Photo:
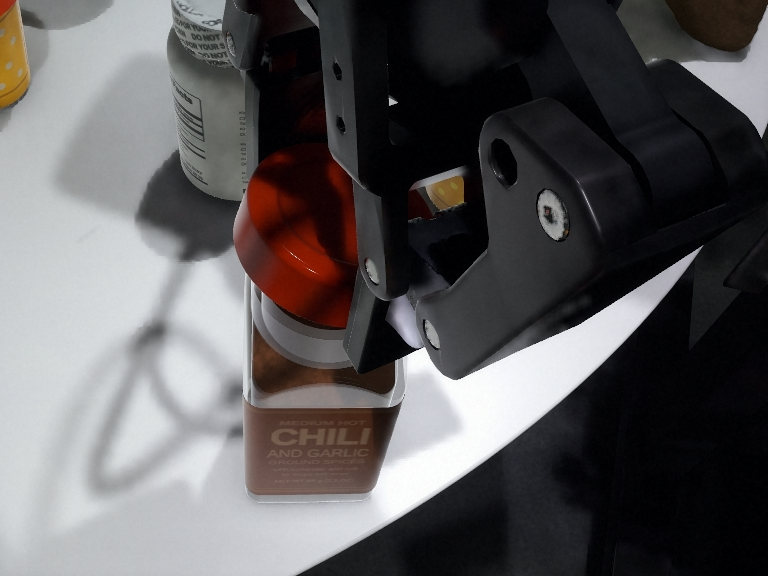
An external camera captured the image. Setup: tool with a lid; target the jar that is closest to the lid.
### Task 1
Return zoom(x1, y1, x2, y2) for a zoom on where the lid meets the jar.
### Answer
zoom(170, 110, 490, 430)
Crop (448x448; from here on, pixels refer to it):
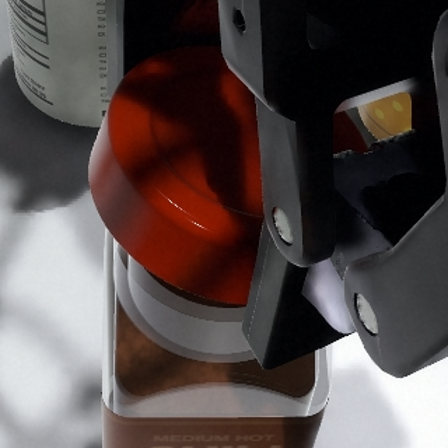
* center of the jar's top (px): [225, 224]
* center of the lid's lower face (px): [221, 196]
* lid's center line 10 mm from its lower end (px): [241, 155]
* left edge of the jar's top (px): [113, 210]
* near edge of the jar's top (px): [213, 321]
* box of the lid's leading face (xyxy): [87, 98, 347, 305]
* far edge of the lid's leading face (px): [229, 104]
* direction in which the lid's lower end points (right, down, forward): [-0.35, 0.61, 0.71]
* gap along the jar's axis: 11 mm
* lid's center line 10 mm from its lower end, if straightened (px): [226, 160]
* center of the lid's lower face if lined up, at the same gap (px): [230, 188]
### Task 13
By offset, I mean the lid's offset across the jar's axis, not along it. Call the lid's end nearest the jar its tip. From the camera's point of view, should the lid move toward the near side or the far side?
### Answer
Toward the far side.
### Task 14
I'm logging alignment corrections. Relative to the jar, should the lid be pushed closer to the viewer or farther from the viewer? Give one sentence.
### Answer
It should be pushed farther from the viewer.
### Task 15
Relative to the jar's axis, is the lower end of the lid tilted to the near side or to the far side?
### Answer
near side
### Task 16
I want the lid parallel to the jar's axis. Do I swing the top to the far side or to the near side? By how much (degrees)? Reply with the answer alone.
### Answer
8.8 deg to the near side
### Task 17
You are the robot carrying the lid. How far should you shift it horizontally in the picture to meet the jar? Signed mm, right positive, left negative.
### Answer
+1 mm
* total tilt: 15.5 deg
